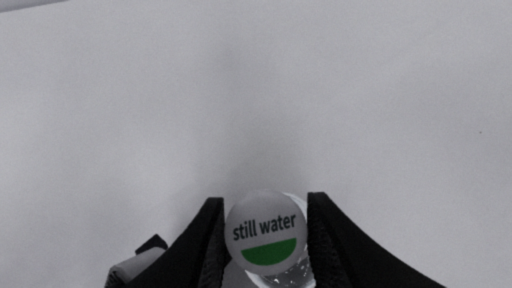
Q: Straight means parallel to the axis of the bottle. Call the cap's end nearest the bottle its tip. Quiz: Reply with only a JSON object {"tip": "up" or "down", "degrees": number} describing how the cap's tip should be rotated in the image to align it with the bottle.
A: {"tip": "down", "degrees": 16}
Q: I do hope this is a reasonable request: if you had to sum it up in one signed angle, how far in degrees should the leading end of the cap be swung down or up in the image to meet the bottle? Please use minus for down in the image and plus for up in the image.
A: -16°
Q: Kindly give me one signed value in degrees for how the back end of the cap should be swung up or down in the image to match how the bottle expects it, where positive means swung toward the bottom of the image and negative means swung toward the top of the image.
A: -16°
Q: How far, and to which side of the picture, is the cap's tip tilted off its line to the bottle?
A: 5° to the left
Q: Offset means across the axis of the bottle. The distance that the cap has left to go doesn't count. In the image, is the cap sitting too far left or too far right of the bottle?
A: Left
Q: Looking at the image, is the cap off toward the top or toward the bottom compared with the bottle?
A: It's off toward the bottom of the image.
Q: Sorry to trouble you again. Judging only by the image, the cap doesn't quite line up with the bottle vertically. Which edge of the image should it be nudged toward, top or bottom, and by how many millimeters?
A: Top, 4.0 mm
